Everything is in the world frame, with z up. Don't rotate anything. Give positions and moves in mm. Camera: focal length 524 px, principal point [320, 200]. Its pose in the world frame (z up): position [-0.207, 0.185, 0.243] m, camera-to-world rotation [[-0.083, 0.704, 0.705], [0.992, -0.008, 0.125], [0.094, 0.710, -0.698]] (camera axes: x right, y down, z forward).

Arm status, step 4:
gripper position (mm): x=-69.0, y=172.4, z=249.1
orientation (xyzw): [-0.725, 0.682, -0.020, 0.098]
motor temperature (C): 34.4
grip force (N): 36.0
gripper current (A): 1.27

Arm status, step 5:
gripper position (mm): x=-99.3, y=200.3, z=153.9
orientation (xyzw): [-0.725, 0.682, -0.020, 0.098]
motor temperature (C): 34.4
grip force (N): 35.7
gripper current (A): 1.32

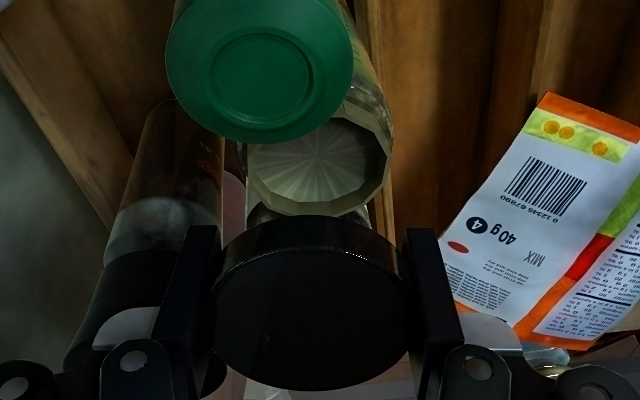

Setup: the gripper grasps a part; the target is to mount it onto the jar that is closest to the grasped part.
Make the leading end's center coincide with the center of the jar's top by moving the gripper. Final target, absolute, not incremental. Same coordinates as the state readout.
x=-101.9, y=206.2, z=112.3
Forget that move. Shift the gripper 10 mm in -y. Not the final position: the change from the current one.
x=0.0, y=-10.0, z=0.0
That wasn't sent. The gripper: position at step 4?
x=-69.0, y=172.4, z=249.1
